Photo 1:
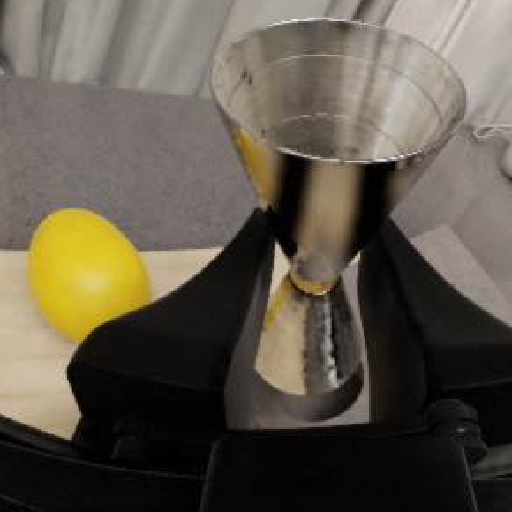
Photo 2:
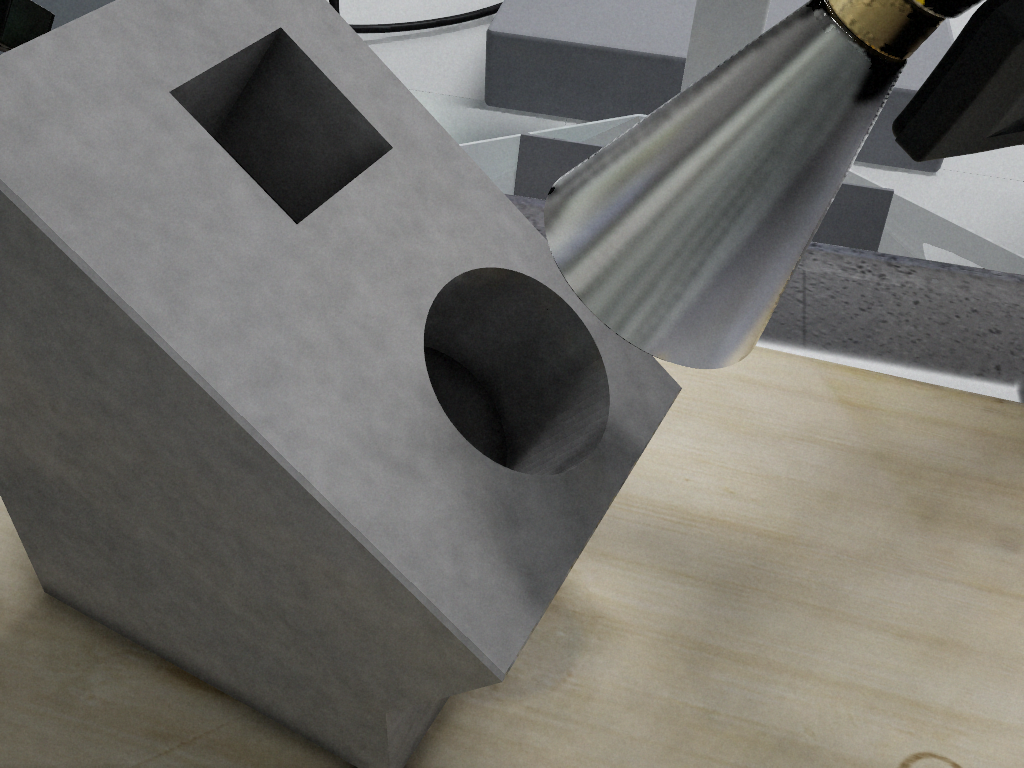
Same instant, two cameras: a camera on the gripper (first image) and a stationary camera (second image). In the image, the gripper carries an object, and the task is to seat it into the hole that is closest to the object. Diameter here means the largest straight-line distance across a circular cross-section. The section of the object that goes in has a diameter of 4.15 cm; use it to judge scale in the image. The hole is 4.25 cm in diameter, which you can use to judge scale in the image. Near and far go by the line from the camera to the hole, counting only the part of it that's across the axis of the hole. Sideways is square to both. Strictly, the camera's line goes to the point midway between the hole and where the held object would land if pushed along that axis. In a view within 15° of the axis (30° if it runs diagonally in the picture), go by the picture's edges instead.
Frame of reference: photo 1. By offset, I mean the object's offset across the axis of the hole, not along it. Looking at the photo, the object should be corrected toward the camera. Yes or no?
No
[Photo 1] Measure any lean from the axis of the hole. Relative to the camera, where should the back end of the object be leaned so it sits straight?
Away from the camera
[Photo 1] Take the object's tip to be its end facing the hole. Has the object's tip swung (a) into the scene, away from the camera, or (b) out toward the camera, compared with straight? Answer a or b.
a
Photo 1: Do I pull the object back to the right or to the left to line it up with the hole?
left
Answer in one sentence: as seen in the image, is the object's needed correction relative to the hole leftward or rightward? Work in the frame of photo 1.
Its needed correction is leftward.
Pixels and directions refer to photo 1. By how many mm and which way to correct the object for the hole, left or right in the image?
1.6 mm left
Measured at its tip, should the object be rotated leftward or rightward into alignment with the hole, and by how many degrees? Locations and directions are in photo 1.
Rightward, 11°
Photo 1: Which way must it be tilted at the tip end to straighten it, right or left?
right
